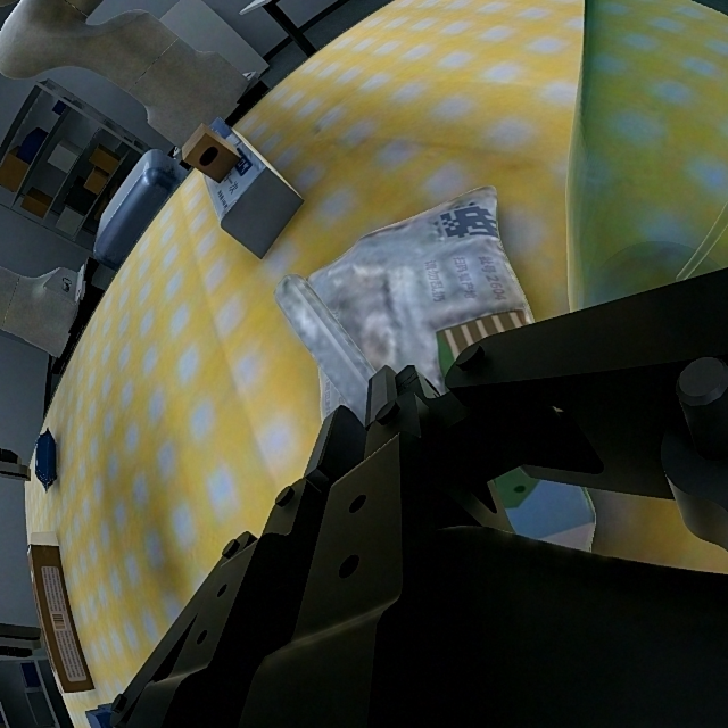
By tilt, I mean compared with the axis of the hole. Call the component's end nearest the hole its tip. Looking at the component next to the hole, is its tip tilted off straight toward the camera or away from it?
Its tip is tilted off toward the camera.
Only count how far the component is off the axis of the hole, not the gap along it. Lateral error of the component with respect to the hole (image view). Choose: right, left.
Right
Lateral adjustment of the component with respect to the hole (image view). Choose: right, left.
Left
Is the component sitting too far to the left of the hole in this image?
No
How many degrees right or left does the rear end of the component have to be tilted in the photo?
7° left.
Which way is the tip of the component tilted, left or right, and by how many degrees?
Left, 7 degrees
